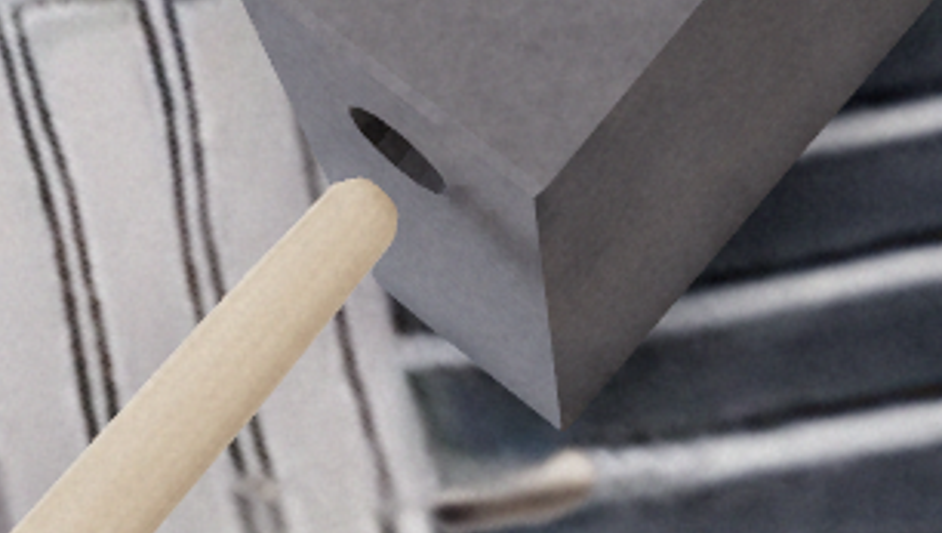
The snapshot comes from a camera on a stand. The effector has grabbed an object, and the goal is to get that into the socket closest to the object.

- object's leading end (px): x=375, y=198
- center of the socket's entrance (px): x=398, y=151
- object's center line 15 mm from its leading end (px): x=176, y=426
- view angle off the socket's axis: 78 deg
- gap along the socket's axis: 2.9 mm
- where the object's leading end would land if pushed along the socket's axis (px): x=413, y=152
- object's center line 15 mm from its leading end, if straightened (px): x=179, y=436
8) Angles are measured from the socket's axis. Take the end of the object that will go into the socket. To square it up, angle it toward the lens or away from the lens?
Toward the lens
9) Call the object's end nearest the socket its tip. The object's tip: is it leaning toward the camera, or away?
away
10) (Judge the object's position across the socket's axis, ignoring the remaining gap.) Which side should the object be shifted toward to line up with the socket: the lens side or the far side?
the far side
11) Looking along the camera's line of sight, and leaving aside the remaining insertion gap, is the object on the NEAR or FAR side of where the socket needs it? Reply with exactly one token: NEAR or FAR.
NEAR
